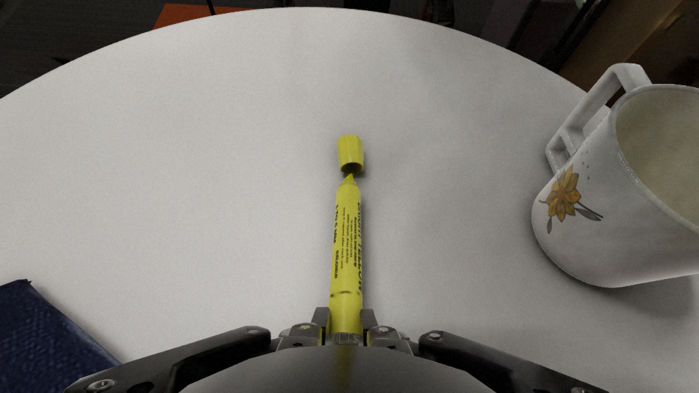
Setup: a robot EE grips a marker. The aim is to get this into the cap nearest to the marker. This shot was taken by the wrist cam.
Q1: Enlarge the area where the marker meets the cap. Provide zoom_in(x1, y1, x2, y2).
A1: zoom_in(320, 140, 420, 240)
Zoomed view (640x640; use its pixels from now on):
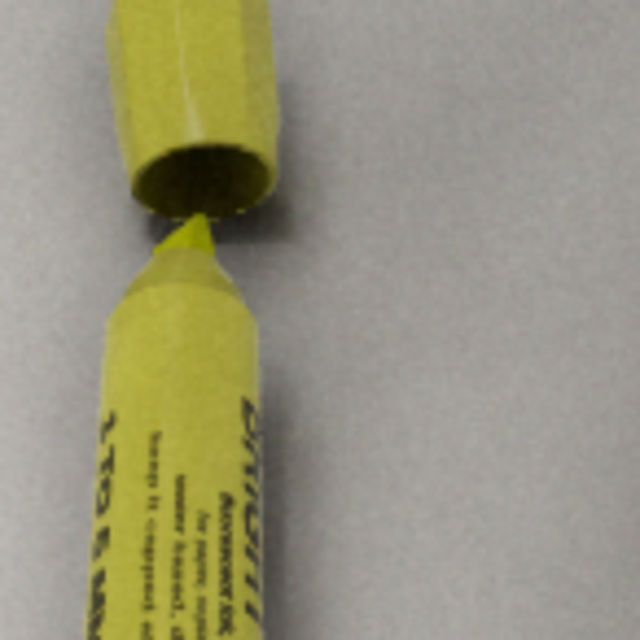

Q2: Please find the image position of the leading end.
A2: x=188, y=220

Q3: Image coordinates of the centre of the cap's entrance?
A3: x=203, y=183

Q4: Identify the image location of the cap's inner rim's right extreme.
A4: x=270, y=176

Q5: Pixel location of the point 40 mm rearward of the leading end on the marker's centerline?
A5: x=180, y=521

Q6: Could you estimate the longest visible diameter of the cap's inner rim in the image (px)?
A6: 134 px

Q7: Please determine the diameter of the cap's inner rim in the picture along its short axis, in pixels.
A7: 73 px

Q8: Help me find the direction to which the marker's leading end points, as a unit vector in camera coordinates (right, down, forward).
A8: [0.02, -0.77, 0.64]

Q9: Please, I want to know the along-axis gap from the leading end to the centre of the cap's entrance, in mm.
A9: 4.5 mm

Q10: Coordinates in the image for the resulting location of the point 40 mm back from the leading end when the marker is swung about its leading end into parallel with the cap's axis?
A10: x=222, y=558

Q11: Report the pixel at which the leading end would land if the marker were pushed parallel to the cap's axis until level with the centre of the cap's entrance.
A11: x=185, y=185

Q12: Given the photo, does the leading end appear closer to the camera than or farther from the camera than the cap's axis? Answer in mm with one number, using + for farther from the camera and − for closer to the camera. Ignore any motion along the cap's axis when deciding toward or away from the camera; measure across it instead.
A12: 0.0

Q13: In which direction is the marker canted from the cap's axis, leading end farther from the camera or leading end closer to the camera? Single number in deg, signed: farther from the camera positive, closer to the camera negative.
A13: 11

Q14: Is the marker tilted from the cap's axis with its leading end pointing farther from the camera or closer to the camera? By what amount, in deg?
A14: Farther, 11°
